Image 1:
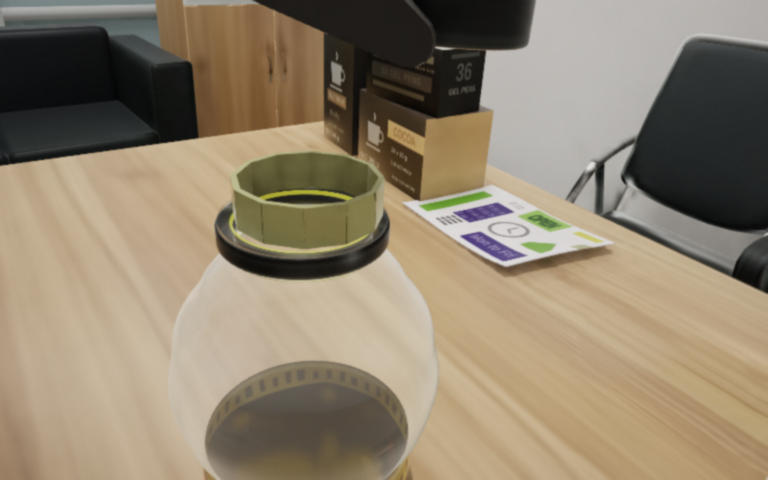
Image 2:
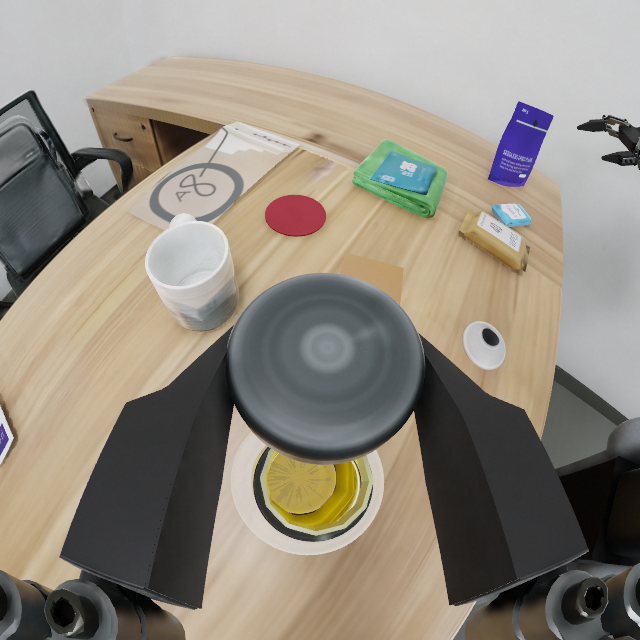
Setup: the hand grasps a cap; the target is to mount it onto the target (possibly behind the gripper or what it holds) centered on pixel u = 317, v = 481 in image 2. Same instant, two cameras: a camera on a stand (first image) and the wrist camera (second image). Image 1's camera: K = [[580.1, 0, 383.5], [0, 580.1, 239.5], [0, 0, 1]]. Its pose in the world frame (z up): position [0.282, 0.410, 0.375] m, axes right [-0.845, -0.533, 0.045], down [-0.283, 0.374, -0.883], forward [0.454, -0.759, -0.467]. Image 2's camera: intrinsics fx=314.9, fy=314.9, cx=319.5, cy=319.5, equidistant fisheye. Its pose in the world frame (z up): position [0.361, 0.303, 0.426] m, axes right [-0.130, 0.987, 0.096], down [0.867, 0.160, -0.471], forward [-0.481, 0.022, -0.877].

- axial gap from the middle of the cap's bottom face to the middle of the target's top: 33.9 mm
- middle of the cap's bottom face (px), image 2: [324, 373]
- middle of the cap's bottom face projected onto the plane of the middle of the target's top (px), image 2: [312, 406]
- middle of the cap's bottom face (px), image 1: [419, 32]
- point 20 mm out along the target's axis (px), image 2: [325, 482]
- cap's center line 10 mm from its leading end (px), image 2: [326, 355]
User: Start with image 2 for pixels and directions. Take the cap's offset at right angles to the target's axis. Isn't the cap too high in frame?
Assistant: Yes
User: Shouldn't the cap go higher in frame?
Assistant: No
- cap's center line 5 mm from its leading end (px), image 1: [423, 3]
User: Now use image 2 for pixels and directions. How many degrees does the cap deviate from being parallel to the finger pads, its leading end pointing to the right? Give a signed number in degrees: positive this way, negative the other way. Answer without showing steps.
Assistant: 0
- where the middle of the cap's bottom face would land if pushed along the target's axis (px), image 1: [408, 195]
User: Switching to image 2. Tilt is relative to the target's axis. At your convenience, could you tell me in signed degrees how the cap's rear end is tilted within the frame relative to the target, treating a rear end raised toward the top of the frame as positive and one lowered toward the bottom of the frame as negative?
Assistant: +2°
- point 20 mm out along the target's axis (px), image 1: [306, 89]
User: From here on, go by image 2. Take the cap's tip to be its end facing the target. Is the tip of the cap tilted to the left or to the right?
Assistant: The tip is tilted to the right.
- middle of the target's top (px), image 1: [307, 176]
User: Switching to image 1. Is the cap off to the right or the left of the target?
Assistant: It's off to the right.
